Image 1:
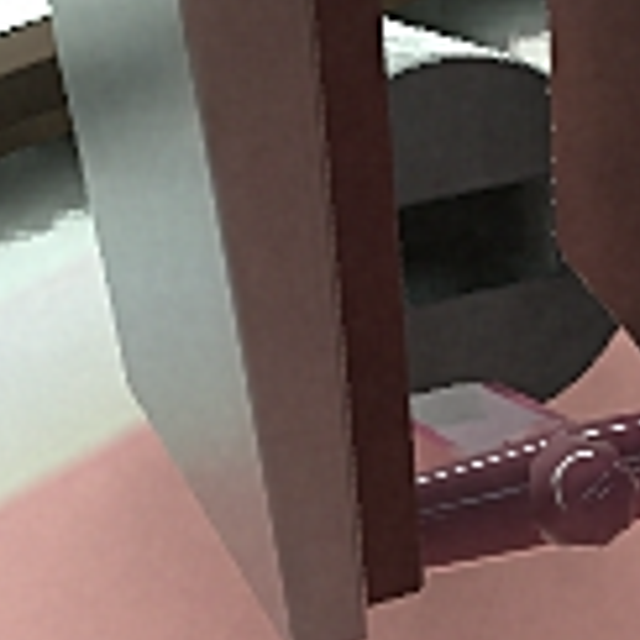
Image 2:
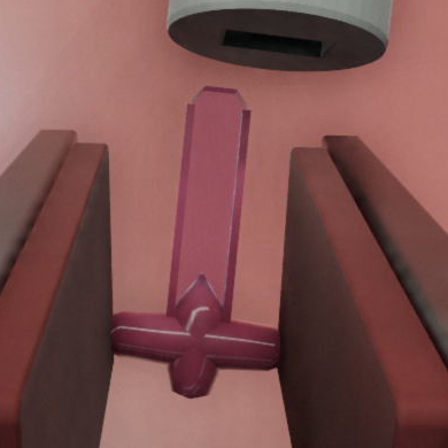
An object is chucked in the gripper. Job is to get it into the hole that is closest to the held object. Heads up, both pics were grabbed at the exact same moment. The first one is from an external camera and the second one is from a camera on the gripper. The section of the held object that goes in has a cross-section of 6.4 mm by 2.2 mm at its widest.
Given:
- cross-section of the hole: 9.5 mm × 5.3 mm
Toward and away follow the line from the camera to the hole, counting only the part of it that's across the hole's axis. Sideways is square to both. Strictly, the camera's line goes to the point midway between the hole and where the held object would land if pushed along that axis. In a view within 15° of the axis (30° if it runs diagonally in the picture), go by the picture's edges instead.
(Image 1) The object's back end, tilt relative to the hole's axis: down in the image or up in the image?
Up

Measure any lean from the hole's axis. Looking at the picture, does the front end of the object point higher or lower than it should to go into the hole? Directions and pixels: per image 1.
lower

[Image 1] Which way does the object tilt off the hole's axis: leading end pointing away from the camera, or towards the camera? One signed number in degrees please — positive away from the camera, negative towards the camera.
1

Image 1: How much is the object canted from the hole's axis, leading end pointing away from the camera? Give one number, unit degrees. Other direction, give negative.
1
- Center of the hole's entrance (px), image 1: [466, 243]
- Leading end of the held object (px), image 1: [432, 410]
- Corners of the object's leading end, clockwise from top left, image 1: [378, 405], [478, 379], [486, 416], [386, 441]
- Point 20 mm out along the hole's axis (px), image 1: [571, 296]
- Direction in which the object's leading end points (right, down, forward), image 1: [-0.22, -0.22, 0.95]
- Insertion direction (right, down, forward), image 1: [-0.22, -0.26, 0.94]
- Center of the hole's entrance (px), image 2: [275, 44]
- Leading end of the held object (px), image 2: [220, 90]
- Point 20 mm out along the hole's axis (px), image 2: [252, 260]
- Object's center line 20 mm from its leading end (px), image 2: [201, 286]
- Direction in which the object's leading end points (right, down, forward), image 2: [0.10, -0.99, 0.04]
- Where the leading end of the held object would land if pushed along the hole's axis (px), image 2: [223, 59]
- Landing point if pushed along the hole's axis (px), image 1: [418, 400]
